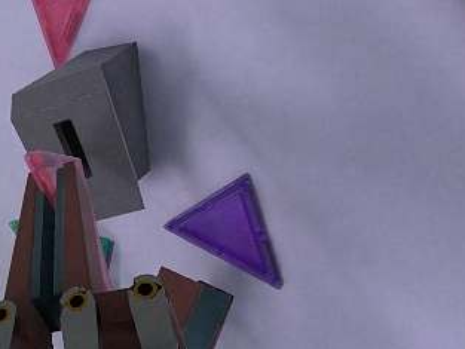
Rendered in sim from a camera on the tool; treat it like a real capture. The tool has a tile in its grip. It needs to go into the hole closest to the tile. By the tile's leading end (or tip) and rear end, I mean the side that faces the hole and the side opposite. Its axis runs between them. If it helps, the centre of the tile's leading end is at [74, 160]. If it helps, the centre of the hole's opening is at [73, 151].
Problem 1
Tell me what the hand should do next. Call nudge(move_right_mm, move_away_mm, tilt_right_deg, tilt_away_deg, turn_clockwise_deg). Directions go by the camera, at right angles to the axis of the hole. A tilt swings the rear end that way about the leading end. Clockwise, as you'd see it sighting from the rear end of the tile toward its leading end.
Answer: nudge(0.0, 2.3, 3, -1, 1)
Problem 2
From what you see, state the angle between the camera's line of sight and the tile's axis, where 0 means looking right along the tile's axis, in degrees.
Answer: 41°
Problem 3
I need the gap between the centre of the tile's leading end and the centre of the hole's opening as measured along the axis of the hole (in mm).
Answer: 10 mm
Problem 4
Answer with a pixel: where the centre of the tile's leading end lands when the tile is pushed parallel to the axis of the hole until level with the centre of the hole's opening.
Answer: [73, 147]
